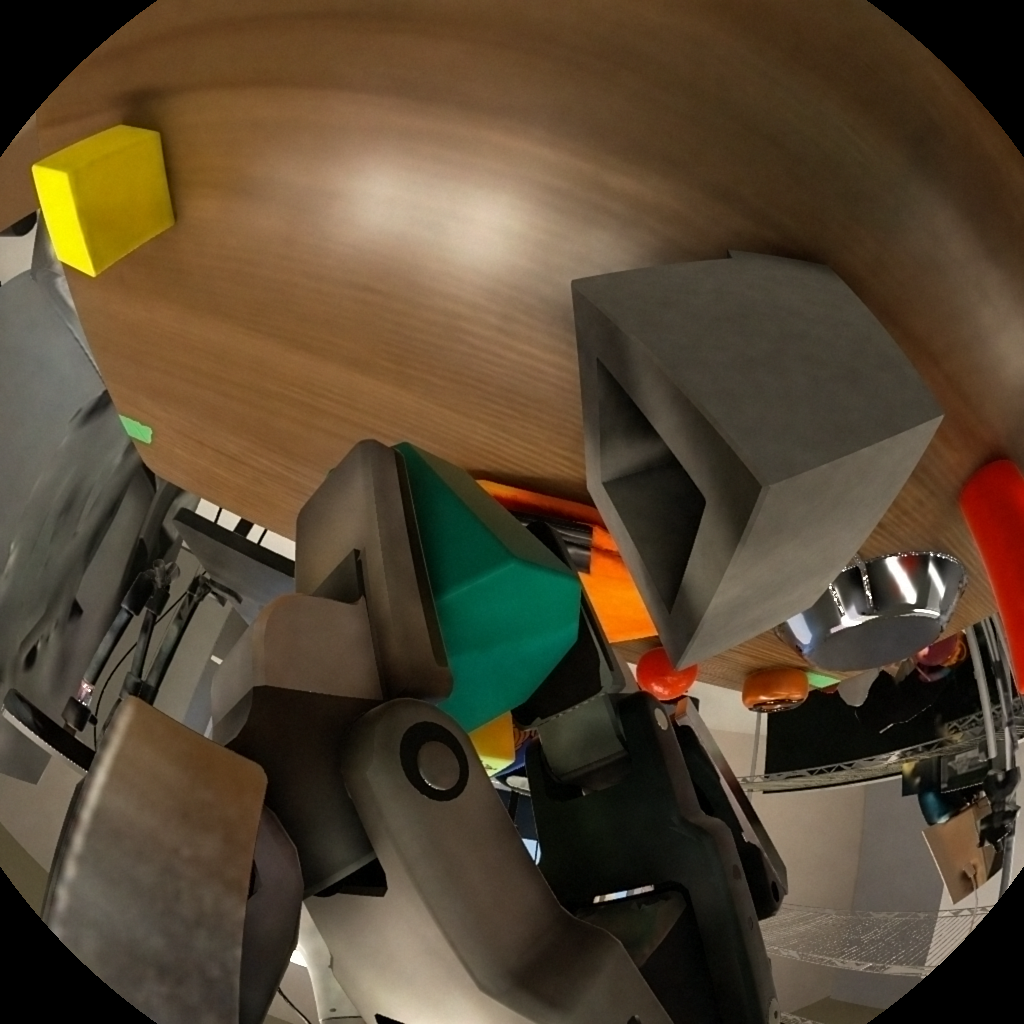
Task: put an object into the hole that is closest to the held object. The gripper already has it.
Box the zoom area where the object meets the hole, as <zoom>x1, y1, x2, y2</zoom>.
<zoom>380, 240, 960, 820</zoom>
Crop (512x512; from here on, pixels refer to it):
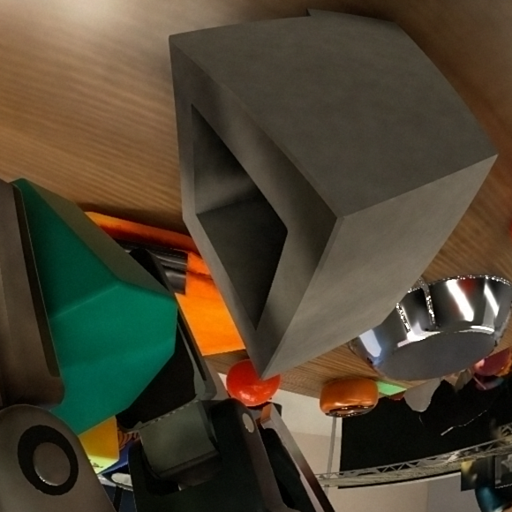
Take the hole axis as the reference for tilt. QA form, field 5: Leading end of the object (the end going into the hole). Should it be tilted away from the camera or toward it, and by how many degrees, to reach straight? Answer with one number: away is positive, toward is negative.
-20°
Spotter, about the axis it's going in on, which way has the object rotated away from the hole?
Counterclockwise
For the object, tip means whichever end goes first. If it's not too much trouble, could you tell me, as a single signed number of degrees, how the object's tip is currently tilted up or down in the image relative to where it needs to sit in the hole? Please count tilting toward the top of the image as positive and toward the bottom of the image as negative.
+7°
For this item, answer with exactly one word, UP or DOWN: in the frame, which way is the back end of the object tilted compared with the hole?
DOWN
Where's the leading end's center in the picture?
(119, 270)
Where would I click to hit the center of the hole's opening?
(227, 219)
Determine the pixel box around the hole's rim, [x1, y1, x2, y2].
[190, 102, 288, 331]
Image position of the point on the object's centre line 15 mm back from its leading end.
(57, 300)
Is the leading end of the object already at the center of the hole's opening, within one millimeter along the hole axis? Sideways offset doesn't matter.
No
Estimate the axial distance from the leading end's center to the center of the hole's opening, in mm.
26.6 mm
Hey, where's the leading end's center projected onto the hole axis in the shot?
(114, 254)
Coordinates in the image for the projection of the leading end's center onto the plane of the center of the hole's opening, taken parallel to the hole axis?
(233, 234)
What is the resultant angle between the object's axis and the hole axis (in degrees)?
22 deg
